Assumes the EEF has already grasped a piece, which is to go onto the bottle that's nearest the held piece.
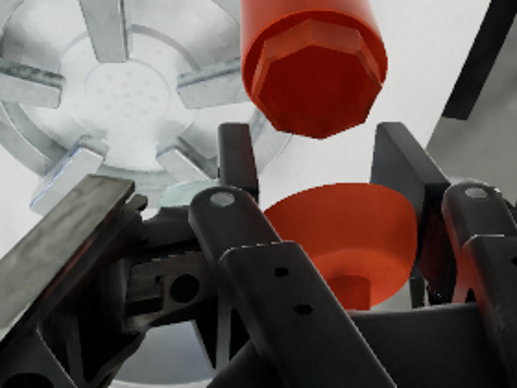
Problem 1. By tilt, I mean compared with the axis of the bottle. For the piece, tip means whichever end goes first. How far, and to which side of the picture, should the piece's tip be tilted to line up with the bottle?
5° to the right

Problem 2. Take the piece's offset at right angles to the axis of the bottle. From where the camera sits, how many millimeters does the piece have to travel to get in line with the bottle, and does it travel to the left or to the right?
1.4 mm, to the left

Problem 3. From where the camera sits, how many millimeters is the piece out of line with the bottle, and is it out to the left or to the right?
1.4 mm, to the right

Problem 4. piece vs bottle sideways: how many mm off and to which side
1.4 mm, right

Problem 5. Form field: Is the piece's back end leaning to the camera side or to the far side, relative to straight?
The back end leans 7° to the far side.

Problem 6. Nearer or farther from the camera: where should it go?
nearer

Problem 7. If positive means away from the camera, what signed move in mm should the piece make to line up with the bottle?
-12.6 mm

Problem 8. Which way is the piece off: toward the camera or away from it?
Away from the camera, 12.6 mm.
